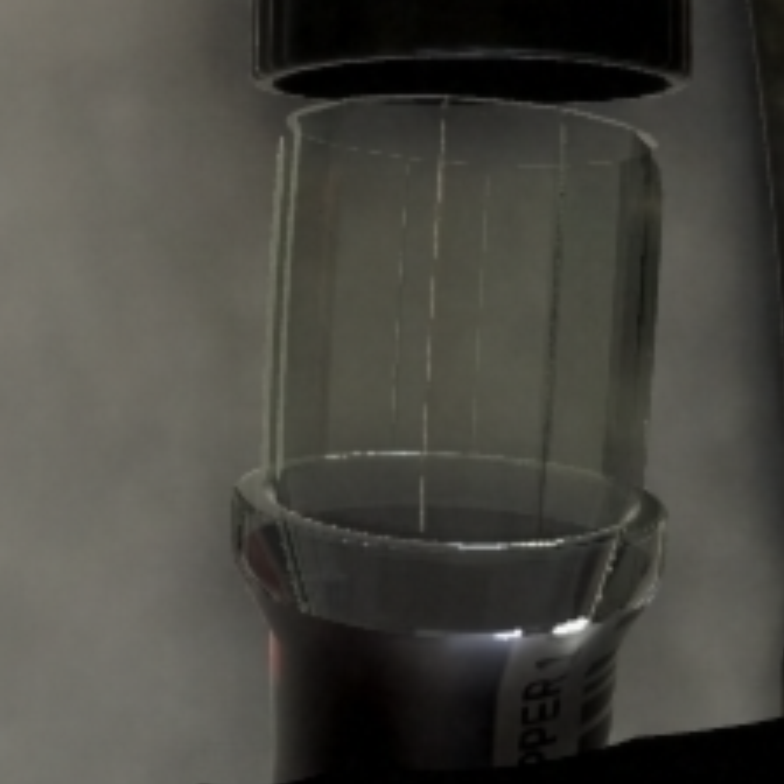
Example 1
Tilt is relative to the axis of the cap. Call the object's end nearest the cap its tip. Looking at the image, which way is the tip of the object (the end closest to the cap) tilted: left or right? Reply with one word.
right

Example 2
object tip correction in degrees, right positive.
-4

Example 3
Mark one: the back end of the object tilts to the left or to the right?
left

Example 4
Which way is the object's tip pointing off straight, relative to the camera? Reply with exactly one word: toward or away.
away
